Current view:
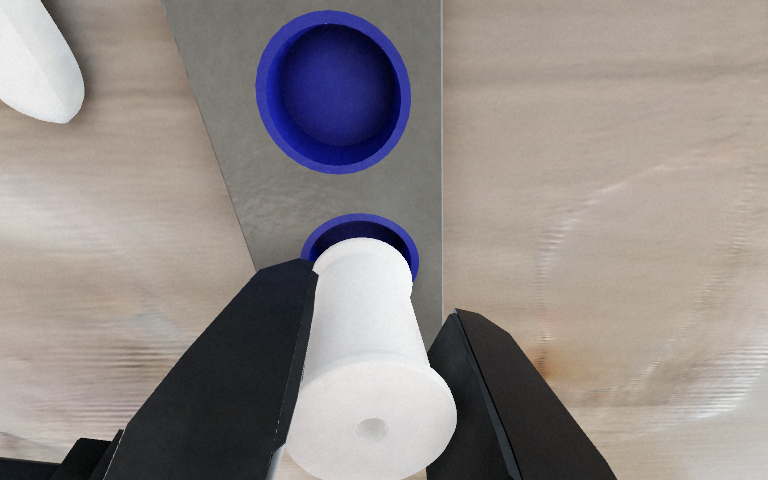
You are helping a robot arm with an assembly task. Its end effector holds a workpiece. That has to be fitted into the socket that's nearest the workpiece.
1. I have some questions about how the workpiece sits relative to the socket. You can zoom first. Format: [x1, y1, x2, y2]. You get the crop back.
[190, 120, 550, 480]
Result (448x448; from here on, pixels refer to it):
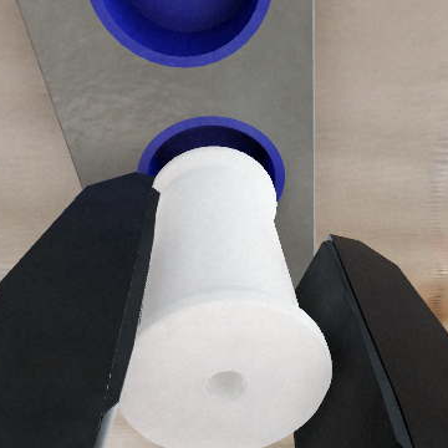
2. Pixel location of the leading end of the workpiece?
(212, 203)
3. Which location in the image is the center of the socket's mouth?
(211, 181)
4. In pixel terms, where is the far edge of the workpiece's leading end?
(212, 255)
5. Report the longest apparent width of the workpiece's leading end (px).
127 px
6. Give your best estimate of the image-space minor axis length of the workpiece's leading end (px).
109 px
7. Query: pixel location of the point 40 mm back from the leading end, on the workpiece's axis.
(222, 335)
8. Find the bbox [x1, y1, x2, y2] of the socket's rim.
[146, 125, 275, 230]
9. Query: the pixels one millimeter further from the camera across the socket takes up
3.4
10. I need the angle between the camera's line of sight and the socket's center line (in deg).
36°
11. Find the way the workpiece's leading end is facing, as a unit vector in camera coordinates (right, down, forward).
[-0.10, -0.40, 0.91]
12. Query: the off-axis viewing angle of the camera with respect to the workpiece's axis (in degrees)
31°
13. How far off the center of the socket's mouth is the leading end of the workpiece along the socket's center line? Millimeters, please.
3.5 mm
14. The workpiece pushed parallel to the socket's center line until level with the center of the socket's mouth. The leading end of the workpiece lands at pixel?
(212, 194)
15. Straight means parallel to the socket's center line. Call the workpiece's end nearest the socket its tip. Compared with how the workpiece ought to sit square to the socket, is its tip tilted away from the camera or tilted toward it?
Away from the camera
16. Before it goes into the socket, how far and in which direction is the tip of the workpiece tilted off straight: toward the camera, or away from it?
8° away from the camera
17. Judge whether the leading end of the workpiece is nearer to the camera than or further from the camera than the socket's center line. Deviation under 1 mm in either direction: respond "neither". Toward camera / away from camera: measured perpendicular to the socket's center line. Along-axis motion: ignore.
further
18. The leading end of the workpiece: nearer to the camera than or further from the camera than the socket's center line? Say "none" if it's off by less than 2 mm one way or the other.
further
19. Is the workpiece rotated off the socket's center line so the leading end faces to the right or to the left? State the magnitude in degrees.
left, 2°
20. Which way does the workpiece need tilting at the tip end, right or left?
Right
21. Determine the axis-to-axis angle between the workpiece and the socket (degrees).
8°
